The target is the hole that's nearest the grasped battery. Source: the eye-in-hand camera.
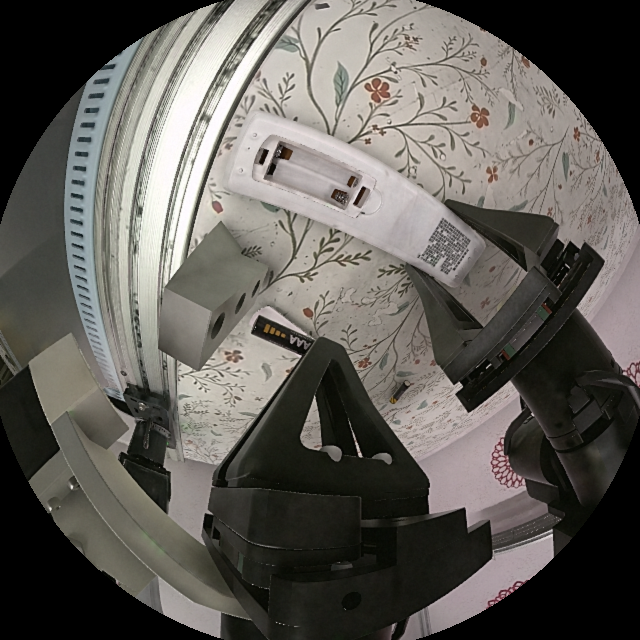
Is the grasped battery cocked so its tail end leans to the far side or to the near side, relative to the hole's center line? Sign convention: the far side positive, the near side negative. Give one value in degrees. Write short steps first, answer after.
If it were straight, the grasped battery would be seen about 83° from end-on
It's seen about 94° from end-on
Its tail end leans 94 - 83 = 11° to the far side, so its leading end points to the near side
=> 11
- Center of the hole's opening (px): (240, 303)
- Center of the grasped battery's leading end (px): (254, 323)
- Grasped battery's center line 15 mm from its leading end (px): (281, 336)
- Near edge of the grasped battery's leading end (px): (254, 324)
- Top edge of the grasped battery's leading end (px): (258, 314)
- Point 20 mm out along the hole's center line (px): (277, 320)
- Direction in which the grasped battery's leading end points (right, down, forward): [-0.85, -0.41, -0.32]
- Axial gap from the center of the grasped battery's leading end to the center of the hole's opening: 10.2 mm
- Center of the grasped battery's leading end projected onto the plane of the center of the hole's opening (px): (235, 315)
